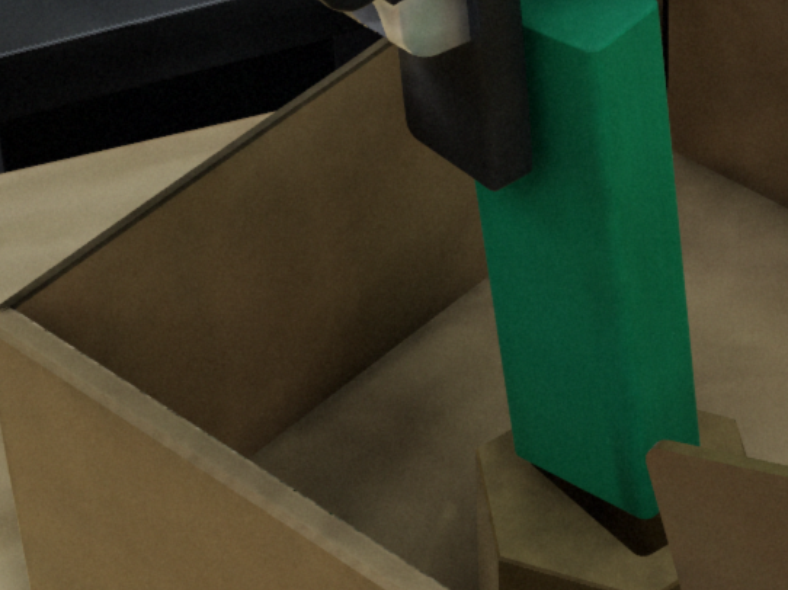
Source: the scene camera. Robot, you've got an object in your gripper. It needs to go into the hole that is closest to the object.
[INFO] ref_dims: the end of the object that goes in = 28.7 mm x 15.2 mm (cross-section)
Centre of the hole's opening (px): (619, 485)
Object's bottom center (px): (608, 461)
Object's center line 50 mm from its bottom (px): (577, 217)
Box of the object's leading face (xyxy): [509, 401, 708, 524]
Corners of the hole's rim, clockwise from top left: (524, 458), (598, 415), (717, 514), (641, 560)
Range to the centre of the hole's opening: 47.9 cm
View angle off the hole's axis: 45°
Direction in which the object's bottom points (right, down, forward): [0.14, 0.77, 0.62]
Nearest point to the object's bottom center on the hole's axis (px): (620, 460)
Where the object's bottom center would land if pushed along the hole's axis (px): (607, 486)

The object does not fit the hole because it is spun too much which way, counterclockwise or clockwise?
counterclockwise

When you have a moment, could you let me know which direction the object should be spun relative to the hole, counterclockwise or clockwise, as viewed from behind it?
Clockwise

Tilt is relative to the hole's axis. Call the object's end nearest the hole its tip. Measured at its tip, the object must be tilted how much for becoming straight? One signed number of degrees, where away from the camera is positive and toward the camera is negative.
+2°

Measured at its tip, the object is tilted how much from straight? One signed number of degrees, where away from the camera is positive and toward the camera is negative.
-2°

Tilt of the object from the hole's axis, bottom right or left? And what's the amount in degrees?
Right, 6°

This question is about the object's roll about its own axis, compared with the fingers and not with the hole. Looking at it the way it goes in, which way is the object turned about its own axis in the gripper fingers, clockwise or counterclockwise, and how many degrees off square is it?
10° counterclockwise
